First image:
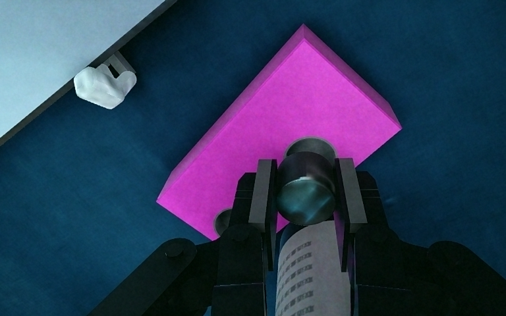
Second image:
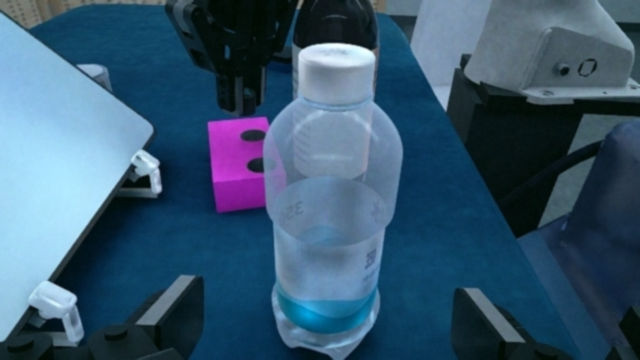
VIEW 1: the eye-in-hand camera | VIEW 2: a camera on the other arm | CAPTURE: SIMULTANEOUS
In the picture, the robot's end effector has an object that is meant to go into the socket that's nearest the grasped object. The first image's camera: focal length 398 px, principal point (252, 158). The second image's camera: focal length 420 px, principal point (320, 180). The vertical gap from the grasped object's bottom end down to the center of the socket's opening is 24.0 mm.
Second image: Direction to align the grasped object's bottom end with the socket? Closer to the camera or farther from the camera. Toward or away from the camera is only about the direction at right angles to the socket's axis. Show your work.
The second image: leading end at (243, 110), socket at (253, 135)
The first image: leading end at (305, 174), socket at (310, 160)
Let g be the gap along the axis, d the offset away from the second image's camera, and s the offset to the right in the second image
s ≈ -7.2 mm
In the second image it looks 22.5 mm out along the axis: 0.89 g + 0.46 d = 22.5
In the first image it looks 5.5 mm out along the axis: 0.49 g - 0.55 d + 0.68 s = 5.5
Solving: g = 24.0 mm, d = 2.5 mm
=> Closer
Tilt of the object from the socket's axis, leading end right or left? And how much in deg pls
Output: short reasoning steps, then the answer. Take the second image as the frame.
Leading end at (243, 110)
10 mm back along its center line: (243, 100)
If it were straight, that would be at (242, 100)
The difference has a component of 0.7 px right
At about 1.14 px/mm, that's 0.7 / 1.14 = 0.6 mm
Its tail end leans asin(0.6 / 10) = 3° that way, so its leading end points left
=> 3 degrees left
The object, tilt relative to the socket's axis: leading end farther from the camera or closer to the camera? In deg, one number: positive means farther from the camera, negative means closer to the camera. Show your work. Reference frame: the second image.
If it were straight, the object would be seen about 66° from end-on
It's seen about 63° from end-on
Its tail end leans 66 - 63 = 3° closer to the camera, so its leading end points farther from the camera
=> 3
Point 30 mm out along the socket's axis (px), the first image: (312, 198)
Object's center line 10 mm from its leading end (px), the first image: (305, 190)
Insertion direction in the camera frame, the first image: [0.10, -0.49, 0.87]
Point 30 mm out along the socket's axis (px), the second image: (251, 105)
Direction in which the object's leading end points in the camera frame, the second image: [-0.09, 0.81, 0.58]
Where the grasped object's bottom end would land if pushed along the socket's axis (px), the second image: (245, 134)
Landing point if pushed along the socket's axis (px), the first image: (304, 146)
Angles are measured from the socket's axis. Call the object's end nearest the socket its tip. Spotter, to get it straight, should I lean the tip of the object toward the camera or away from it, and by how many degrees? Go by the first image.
Away from the camera, 4°
